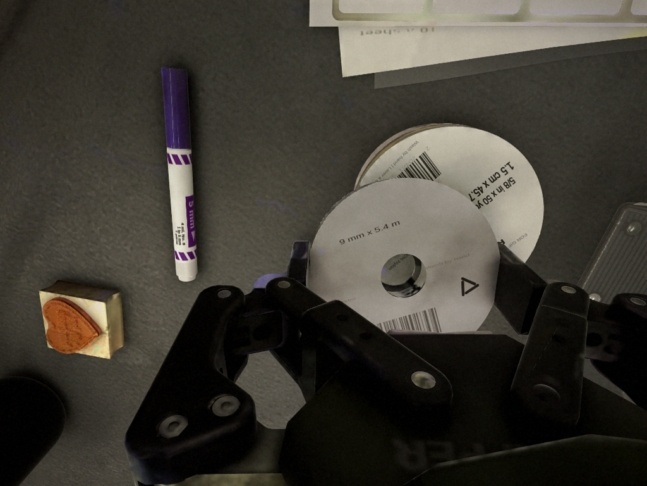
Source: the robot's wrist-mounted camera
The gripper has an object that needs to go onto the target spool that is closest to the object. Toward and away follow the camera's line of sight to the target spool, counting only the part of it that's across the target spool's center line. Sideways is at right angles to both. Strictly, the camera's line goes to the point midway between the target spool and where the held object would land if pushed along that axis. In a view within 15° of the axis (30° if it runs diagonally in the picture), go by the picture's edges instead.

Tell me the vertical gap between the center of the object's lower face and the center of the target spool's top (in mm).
25

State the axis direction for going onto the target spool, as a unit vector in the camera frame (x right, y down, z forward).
[0.09, -0.35, 0.93]

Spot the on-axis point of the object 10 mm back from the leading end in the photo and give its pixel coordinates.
x=398, y=271

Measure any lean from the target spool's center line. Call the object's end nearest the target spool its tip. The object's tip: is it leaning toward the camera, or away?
away

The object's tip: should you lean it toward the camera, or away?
toward

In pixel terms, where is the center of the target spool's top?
x=443, y=225

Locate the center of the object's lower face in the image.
x=394, y=265

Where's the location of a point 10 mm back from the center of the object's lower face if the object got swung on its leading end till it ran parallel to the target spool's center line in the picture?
x=396, y=274

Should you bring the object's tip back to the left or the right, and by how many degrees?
The right, 9°

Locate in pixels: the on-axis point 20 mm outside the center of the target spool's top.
x=453, y=238

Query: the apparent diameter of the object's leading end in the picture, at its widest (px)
173

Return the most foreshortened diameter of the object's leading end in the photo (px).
164

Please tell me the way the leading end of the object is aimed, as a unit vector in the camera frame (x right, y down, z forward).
[0.00, -0.19, 0.98]
